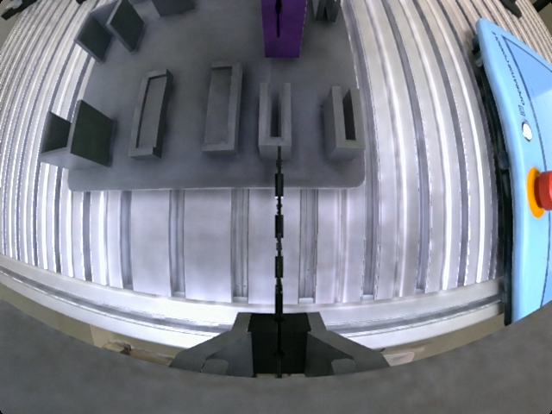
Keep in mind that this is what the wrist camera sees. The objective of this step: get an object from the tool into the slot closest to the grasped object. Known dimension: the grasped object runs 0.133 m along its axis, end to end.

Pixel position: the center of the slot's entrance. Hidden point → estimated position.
(278, 19)

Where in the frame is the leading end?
(279, 155)

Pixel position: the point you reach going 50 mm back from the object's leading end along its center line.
(279, 283)

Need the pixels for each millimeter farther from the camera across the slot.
1.3

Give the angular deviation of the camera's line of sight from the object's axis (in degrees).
77 degrees

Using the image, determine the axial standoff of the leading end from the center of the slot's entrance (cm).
7.9 cm

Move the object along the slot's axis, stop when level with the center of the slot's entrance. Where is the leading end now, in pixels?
(278, 16)

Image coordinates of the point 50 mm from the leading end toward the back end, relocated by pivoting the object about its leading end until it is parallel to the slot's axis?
(279, 284)

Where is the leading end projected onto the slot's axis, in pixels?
(279, 157)

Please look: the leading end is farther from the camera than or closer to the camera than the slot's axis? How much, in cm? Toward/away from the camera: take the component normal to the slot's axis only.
closer, 0.3 cm

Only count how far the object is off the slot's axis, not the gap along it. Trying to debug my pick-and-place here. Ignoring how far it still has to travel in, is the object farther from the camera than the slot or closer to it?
Closer

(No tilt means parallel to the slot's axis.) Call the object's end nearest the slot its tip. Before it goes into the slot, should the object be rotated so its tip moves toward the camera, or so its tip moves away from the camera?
It should be rotated so its tip moves away from the camera.

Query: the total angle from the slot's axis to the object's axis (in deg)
2 degrees
